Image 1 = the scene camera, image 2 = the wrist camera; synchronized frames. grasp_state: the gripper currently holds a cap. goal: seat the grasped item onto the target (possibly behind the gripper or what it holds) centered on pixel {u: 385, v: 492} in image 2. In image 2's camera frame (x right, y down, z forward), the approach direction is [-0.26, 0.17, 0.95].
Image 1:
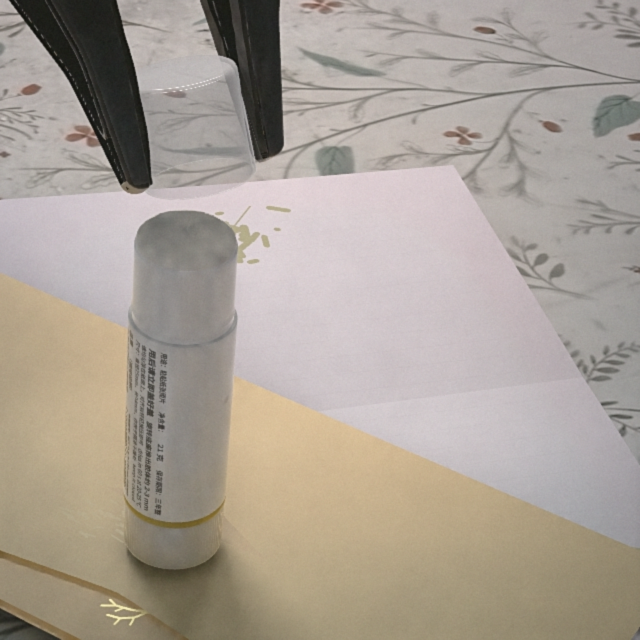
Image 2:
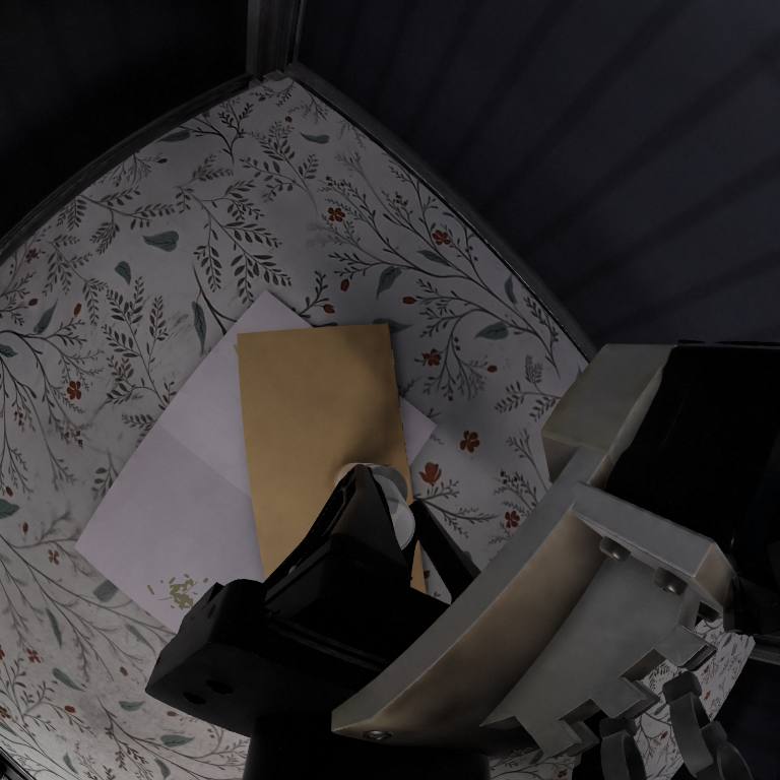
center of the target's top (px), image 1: [186, 229]
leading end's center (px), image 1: [199, 178]
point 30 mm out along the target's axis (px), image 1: [192, 113]
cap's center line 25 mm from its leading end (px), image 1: [180, 73]
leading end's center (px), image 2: [370, 503]
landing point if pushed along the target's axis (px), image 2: [367, 501]
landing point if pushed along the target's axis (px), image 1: [198, 207]
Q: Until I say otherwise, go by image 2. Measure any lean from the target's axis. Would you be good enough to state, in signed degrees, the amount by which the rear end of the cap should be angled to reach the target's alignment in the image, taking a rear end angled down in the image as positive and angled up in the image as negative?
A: -18°
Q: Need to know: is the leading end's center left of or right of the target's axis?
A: left
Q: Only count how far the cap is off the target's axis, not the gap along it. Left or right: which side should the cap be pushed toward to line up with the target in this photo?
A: right
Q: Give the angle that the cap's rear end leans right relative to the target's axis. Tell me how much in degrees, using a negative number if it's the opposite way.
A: -1
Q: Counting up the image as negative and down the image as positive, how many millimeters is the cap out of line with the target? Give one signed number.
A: +4.0 mm
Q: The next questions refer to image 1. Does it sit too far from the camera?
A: Yes.
